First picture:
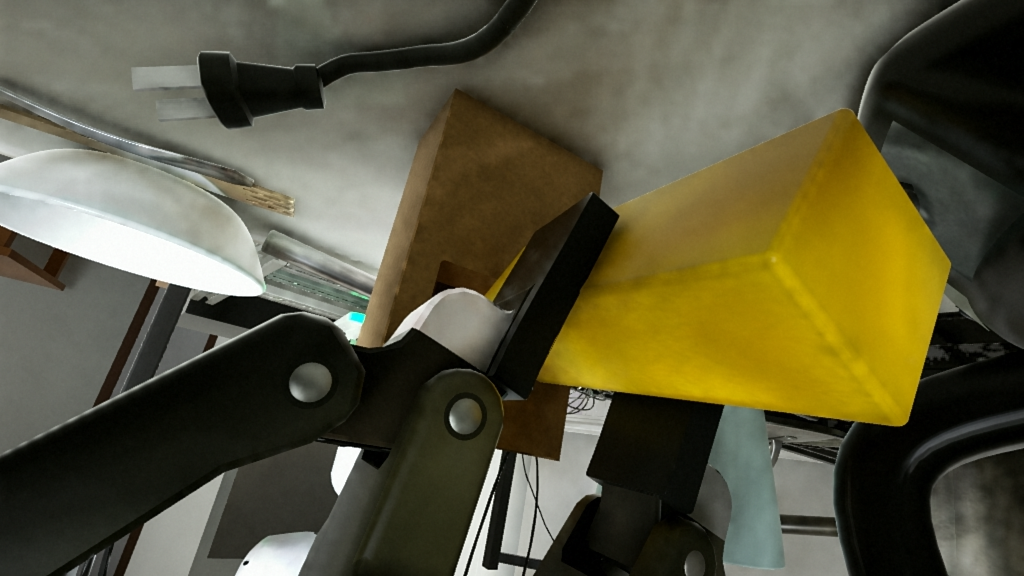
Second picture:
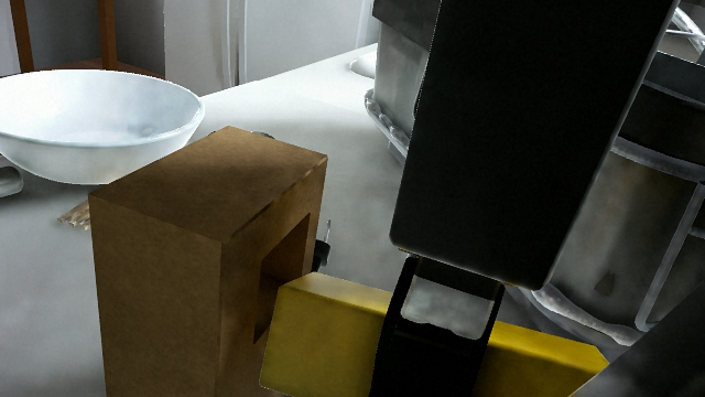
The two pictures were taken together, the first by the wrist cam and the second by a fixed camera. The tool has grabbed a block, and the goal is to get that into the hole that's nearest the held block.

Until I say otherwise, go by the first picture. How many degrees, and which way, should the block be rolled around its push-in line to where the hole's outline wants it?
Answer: 25° counterclockwise.
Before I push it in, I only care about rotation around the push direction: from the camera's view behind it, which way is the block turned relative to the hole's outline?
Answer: Clockwise
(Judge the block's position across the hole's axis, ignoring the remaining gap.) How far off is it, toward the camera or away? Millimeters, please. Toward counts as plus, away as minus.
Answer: -12.9 mm
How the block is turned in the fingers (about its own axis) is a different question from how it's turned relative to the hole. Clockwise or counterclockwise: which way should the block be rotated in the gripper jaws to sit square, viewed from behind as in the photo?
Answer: Counterclockwise
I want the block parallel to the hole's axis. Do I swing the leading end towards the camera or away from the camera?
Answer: towards
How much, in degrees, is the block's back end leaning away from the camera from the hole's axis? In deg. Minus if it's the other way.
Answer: -4
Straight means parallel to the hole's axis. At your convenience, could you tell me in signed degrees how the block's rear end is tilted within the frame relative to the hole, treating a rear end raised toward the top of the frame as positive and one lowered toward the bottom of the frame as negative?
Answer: -3°
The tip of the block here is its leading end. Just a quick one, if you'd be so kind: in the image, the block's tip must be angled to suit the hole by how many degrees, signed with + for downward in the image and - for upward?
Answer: +3°
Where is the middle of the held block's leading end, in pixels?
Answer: (532, 313)
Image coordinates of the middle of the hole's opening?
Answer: (479, 326)
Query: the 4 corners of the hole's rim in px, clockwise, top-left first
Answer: (441, 258), (535, 293), (517, 393), (412, 366)
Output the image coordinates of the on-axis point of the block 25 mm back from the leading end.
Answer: (584, 305)
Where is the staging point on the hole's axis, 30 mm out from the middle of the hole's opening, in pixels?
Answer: (538, 311)
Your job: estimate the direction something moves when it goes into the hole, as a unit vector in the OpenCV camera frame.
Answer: [-0.49, 0.19, 0.85]
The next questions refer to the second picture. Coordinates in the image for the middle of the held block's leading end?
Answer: (287, 323)
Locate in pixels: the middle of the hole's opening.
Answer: (283, 275)
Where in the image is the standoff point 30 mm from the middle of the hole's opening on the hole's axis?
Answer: (377, 310)
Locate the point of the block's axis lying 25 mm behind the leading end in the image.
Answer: (371, 348)
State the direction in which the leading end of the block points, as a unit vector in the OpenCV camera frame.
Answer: [-0.95, -0.21, 0.24]
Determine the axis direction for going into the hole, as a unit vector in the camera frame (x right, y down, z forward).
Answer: [-0.93, -0.29, 0.24]
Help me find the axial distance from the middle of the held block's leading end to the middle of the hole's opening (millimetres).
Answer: 7.7
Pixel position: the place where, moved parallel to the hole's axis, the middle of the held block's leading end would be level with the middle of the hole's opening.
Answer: (263, 313)
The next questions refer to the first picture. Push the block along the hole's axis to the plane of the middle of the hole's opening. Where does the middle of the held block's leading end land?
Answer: (518, 317)
